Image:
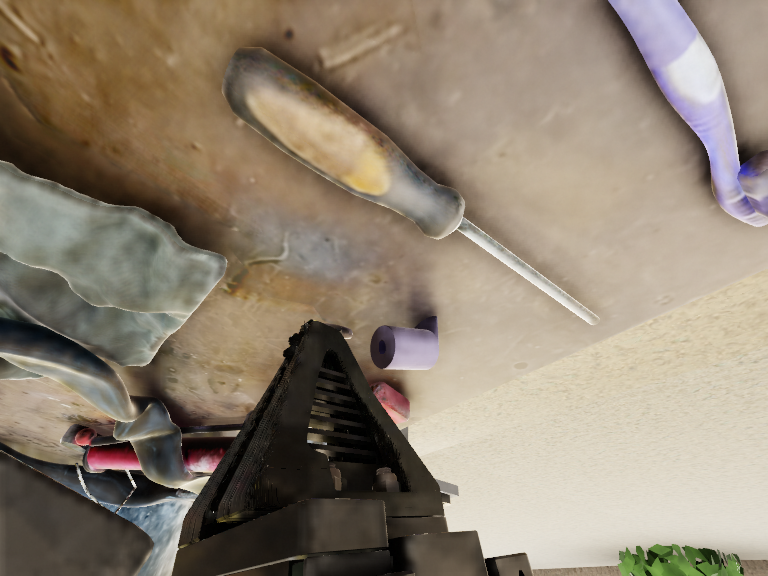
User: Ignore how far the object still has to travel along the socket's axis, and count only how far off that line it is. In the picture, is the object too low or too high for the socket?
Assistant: It's too high in the picture.
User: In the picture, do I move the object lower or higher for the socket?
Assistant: Move it lower in the picture.
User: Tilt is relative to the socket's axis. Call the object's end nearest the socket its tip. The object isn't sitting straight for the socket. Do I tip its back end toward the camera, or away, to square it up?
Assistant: Away
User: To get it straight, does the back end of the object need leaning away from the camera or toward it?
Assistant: Away from the camera
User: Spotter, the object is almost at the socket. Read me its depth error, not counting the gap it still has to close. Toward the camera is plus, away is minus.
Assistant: -1.5 mm
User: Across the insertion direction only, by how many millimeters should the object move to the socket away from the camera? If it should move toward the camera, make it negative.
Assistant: -1.5 mm
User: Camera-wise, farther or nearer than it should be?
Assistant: Farther
